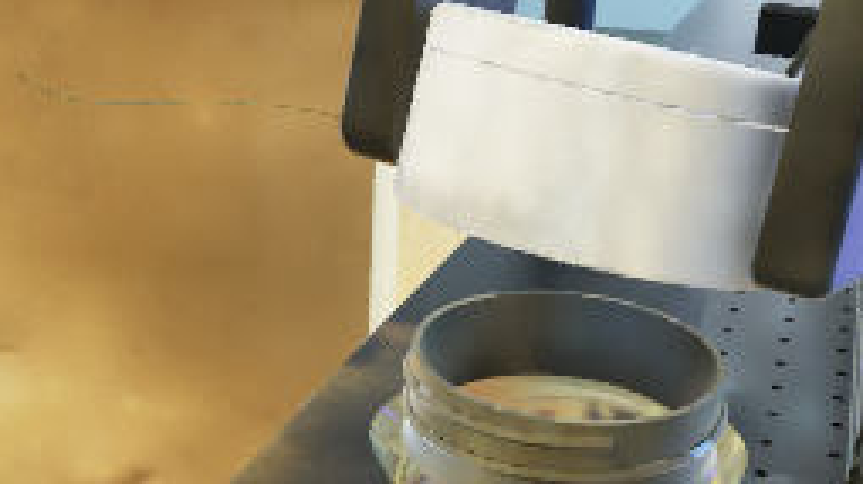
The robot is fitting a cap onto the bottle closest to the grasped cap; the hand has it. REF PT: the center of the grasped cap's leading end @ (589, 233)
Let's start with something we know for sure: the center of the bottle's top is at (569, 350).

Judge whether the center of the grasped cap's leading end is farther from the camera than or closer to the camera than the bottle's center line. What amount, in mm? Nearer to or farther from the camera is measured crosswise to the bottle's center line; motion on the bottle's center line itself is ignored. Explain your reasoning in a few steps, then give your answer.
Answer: Leading end at (589, 233), bottle at (569, 350)
Gap along the axis ≈ 12.7 mm
Pushed straight on, it lands at (577, 346)
Its miss has a component of 5.4 px farther from the camera
Scale that way ≈ 3.89 px/mm
Offset = 5.4 / 3.89 = 1.4 mm
Answer: 1.4 mm farther

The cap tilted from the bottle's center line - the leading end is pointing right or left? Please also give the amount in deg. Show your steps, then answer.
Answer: Leading end at (589, 233)
10 mm back along its center line: (612, 135)
If it were straight, that would be at (600, 136)
The difference has a component of 11.8 px right
At about 10.11 px/mm, that's 11.8 / 10.11 = 1.2 mm
Its tail end leans asin(1.2 / 10) = 7° that way, so its leading end points left
Answer: 7° left

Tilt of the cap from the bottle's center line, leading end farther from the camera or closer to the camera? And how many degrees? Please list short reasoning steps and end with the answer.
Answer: If it were straight, the cap would be seen about 71° from end-on
It's seen about 81° from end-on
Its tail end leans 81 - 71 = 10° farther from the camera, so its leading end points closer to the camera
Answer: 10° closer

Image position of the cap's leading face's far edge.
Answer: (588, 205)

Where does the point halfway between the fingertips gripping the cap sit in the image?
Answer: (604, 222)

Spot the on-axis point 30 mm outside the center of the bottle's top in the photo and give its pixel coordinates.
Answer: (600, 64)

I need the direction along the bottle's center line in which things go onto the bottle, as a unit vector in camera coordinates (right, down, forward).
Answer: [-0.08, 0.89, 0.45]

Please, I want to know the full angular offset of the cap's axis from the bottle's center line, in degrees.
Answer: 13
